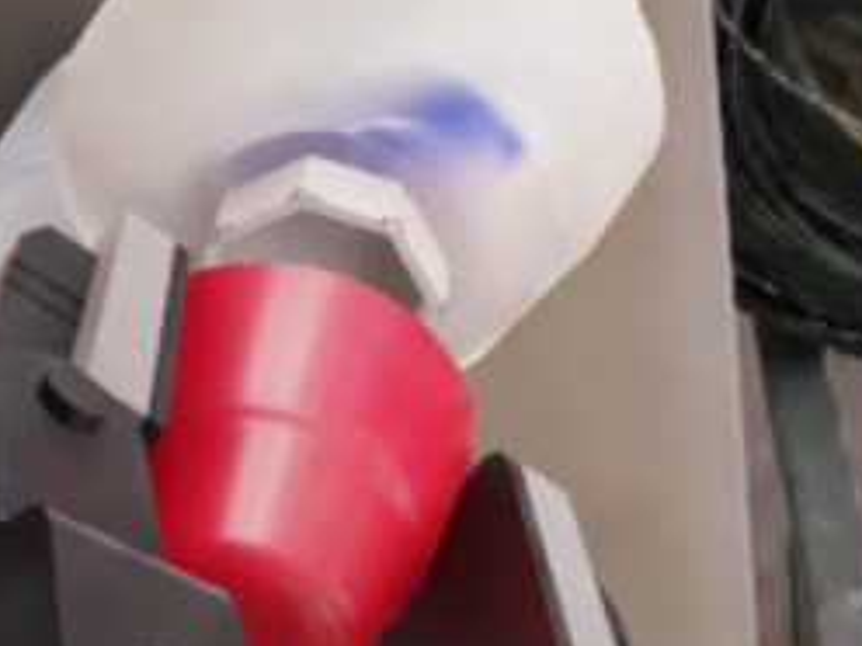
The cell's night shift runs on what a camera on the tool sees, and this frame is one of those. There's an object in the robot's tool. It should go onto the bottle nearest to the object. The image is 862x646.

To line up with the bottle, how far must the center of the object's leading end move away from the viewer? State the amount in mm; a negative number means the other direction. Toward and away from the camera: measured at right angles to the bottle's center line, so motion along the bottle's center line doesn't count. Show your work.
Leading end at [284, 411], bottle at [314, 317]
Gap along the axis ≈ 33.3 mm
Pushed straight on, it lands at [317, 254]
Its miss has a component of 62.3 px toward the viewer
Scale that way ≈ 8.28 px/mm
Offset = 62.3 / 8.28 = 7.5 mm
=> +7.5

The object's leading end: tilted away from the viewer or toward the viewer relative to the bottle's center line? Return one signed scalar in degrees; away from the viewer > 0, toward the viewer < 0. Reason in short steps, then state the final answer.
If it were straight, the object would be seen about 31° from end-on
It's seen about 42° from end-on
Its back end leans 42 - 31 = 11° away from the viewer, so its leading end points toward the viewer
=> -11

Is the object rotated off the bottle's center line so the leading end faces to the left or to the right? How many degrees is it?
0 degrees

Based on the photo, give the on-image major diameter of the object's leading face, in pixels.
383 px

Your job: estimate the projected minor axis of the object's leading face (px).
291 px

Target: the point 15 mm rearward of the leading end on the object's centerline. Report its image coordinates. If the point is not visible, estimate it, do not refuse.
[258, 529]
